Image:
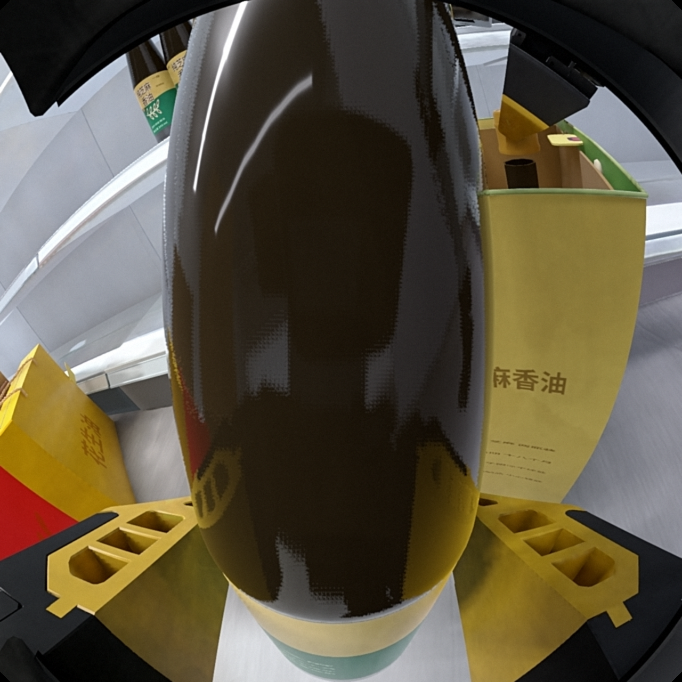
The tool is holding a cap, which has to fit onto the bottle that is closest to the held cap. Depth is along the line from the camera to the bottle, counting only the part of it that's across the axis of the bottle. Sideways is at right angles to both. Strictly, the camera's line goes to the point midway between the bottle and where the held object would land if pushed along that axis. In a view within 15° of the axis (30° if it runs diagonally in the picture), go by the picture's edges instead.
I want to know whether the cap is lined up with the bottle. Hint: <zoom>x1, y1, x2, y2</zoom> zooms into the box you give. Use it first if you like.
<zoom>470, 120, 570, 220</zoom>
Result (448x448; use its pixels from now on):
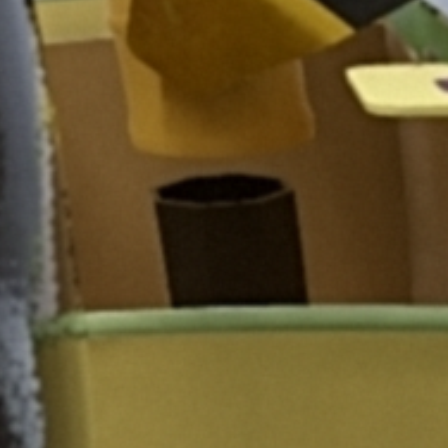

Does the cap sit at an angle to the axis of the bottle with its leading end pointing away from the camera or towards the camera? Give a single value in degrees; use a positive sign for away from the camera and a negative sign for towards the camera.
1

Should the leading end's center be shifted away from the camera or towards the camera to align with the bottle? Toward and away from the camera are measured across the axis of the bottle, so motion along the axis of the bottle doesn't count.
Away
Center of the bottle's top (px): [220, 188]
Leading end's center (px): [223, 136]
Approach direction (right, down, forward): [0.34, 0.74, 0.58]
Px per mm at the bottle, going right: 5.3
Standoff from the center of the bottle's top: 10.3 mm
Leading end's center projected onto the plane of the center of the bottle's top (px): [232, 191]
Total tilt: 1°
